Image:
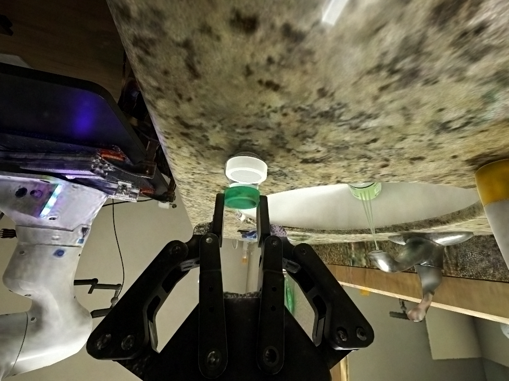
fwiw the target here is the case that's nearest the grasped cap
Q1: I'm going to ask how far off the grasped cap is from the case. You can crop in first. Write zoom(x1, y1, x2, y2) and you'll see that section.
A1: zoom(180, 130, 280, 230)
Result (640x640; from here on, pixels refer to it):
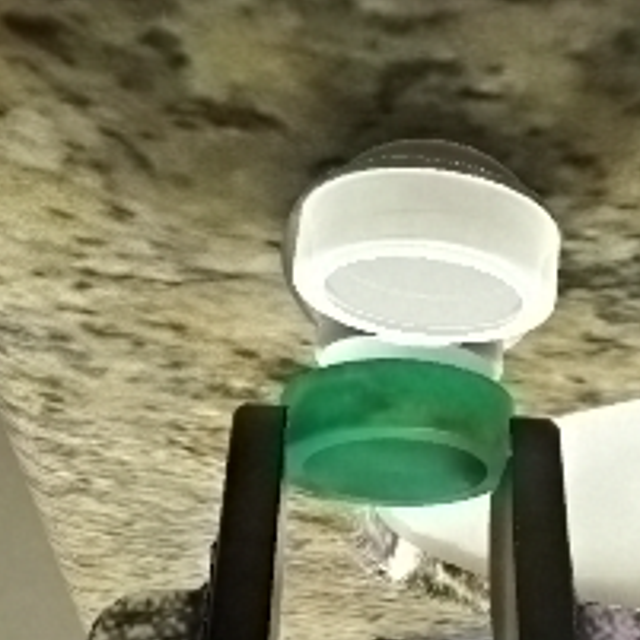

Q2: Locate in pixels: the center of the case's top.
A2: (407, 366)

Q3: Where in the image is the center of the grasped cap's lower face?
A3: (397, 406)

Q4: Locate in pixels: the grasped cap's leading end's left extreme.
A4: (278, 401)

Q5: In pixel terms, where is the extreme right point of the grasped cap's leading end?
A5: (514, 411)

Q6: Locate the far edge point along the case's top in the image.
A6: (404, 395)

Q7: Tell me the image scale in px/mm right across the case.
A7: 7.0

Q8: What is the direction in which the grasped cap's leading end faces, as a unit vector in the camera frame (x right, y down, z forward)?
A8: [0.00, -0.91, 0.40]

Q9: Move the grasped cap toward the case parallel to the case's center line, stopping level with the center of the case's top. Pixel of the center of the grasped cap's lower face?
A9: (405, 336)

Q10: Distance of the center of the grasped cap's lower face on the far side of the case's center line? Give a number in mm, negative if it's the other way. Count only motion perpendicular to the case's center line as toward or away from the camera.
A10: -12.4

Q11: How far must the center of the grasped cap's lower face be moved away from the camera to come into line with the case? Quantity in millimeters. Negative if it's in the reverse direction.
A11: 12.4

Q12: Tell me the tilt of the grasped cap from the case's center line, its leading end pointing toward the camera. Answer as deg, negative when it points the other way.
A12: -6

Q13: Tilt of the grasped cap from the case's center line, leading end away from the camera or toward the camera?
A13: away

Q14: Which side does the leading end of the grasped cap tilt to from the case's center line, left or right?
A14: left

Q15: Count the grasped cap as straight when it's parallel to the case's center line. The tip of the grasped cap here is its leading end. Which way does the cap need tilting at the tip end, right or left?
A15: Right
